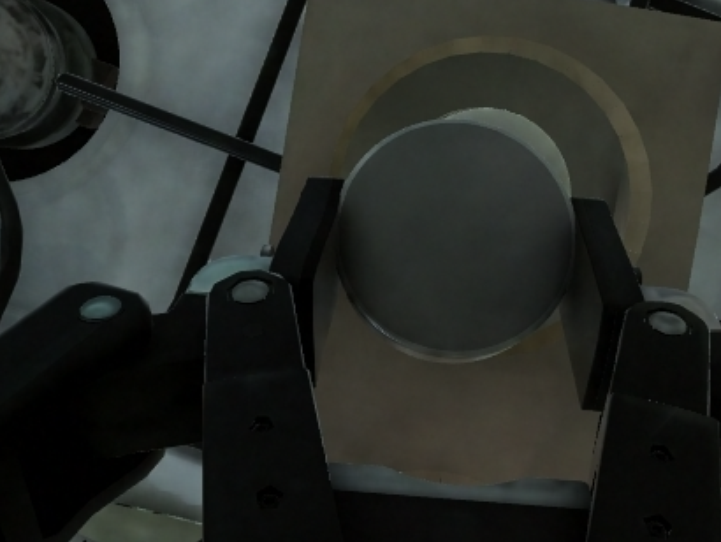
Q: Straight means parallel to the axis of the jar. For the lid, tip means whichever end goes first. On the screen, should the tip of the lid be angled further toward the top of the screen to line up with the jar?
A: Yes
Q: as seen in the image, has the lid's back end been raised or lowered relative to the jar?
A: it's been raised.
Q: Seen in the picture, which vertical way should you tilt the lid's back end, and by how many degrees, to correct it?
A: Down, 17°
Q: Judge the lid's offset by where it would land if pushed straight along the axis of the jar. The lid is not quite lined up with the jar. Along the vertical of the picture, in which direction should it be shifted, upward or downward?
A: Upward
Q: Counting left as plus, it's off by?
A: 10 mm
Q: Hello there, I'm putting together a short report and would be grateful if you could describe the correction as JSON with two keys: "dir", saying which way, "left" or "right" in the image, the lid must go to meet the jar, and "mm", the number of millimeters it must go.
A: {"dir": "right", "mm": 10}
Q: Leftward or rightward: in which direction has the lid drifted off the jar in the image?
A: Leftward
